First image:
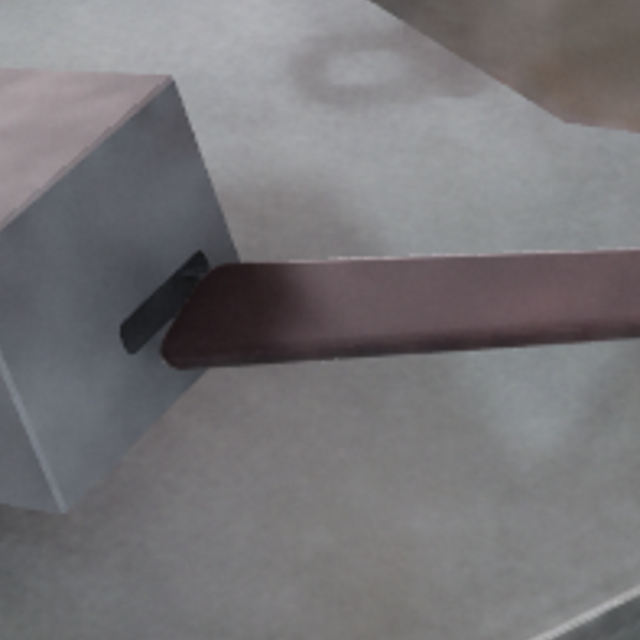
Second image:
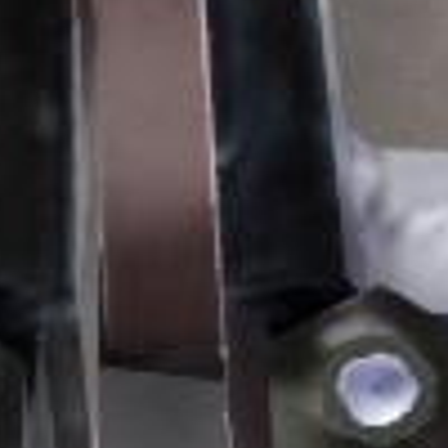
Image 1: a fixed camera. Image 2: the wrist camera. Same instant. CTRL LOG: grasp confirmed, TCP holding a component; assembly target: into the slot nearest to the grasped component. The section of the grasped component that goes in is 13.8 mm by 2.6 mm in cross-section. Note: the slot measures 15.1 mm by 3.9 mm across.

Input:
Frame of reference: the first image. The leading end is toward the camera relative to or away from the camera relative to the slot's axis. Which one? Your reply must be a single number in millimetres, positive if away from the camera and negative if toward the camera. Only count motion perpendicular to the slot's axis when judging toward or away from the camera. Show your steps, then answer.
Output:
The first image: leading end at (183, 317), slot at (166, 302)
The second image: leading end at (180, 338), slot at (159, 354)
Let g be the gap along the axis, d the offset away from the first image's camera, and s the offset downward in the first image
s ≈ 1.3 mm
In the first image it looks 1.9 mm out along the axis: 0.76 g + 0.65 d = 1.9
In the second image it looks 1.9 mm across the axis (right is positive): -0.71 d + 0.7 s = 1.9
Solving: g = 3.7 mm, d = -1.4 mm
Final answer: -1.4
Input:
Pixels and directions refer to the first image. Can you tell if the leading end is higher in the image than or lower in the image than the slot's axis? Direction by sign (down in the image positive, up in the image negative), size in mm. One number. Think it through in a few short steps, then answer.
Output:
Leading end at (183, 317), slot at (166, 302)
Gap along the axis ≈ 3.7 mm
Pushed straight in, it lands at (156, 313)
Its miss has a component of 12.9 px down in the image
Scale that way ≈ 9.71 px/mm
Offset = 12.9 / 9.71 = 1.3 mm
Final answer: 1.3
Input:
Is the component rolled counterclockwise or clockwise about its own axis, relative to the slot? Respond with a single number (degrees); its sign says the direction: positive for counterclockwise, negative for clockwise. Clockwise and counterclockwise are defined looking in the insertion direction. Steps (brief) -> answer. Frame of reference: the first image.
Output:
Across its leading end, its midline runs from (177, 308) to (190, 325)
Matched to the slot, that would run from (178, 306) to (188, 327)
So it's rolled about 12° counterclockwise
Final answer: 12
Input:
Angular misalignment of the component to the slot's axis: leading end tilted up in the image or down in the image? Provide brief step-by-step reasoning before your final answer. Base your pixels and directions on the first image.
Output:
Leading end at (183, 317)
50 mm back along its center line: (594, 295)
If it were straight, that would be at (603, 364)
The difference has a component of 68.0 px up in the image
At about 11.08 px/mm, that's 68.0 / 11.08 = 6.1 mm
Its rear end leans asin(6.1 / 50) = 7° that way, so its leading end points down in the image
Final answer: down
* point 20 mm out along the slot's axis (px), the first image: (319, 319)
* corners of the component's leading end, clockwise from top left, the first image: (205, 263), (217, 281), (161, 371), (148, 354)
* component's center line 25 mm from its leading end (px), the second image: (170, 244)
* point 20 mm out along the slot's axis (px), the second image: (163, 258)
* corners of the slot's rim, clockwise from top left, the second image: (85, 325), (239, 345), (234, 383), (79, 363)
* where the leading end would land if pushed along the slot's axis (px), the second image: (179, 355)
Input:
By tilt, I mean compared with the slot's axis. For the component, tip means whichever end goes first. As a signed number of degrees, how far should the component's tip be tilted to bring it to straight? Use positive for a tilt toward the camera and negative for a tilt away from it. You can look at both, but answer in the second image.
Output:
+7°
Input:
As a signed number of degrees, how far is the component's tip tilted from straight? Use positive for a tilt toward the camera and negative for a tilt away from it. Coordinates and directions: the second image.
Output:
-7°
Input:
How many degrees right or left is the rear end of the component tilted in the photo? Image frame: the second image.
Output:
3° left.
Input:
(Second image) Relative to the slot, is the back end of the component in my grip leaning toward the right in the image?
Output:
No
